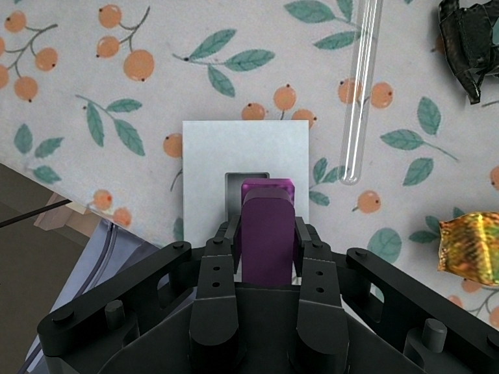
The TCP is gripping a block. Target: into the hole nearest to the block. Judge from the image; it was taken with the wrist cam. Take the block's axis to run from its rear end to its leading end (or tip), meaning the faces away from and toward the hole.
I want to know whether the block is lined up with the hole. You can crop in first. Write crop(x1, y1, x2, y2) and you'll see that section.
crop(200, 160, 360, 320)
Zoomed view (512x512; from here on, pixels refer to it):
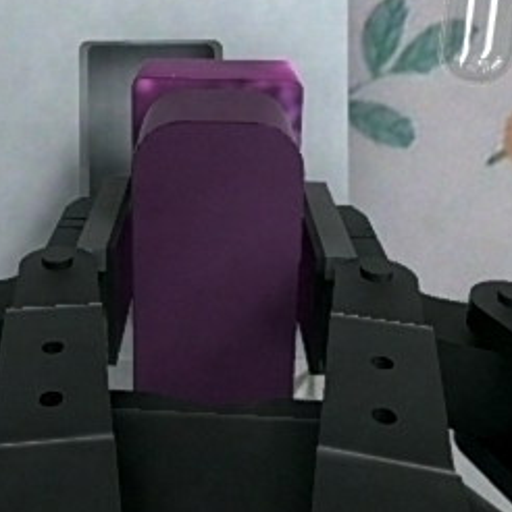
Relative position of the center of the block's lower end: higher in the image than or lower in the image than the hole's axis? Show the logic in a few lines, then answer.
Leading end at (213, 198), hole at (151, 175)
Gap along the axis ≈ 14.5 mm
Pushed straight in, it lands at (208, 188)
Its miss has a component of 12.2 px toward the bottom of the picture
Scale that way ≈ 4.09 px/mm
Offset = 12.2 / 4.09 = 3.0 mm
Answer: lower
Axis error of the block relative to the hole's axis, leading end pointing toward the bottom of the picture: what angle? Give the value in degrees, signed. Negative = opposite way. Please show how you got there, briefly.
Leading end at (213, 198)
30 mm back along its center line: (214, 261)
If it were straight, that would be at (226, 225)
The difference has a component of 36.2 px toward the bottom of the picture
At about 5.42 px/mm, that's 36.2 / 5.42 = 6.7 mm
Its rear end leans asin(6.7 / 30) = 13° that way, so its leading end points toward the top of the picture
Answer: -13
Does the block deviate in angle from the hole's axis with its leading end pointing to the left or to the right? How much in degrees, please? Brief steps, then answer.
Leading end at (213, 198)
30 mm back along its center line: (214, 261)
If it were straight, that would be at (226, 225)
The difference has a component of 11.9 px to the left
At about 5.46 px/mm, that's 11.9 / 5.46 = 2.2 mm
Its rear end leans asin(2.2 / 30) = 4° that way, so its leading end points to the right
Answer: right, 4 degrees
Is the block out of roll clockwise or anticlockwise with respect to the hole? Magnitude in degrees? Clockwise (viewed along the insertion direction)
clockwise, 1 degree
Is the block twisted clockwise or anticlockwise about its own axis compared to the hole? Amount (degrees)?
clockwise, 1 degree
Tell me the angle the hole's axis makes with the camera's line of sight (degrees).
8 degrees
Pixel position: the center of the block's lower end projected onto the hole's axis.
(151, 184)
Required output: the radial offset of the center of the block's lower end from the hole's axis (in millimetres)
14.1 mm
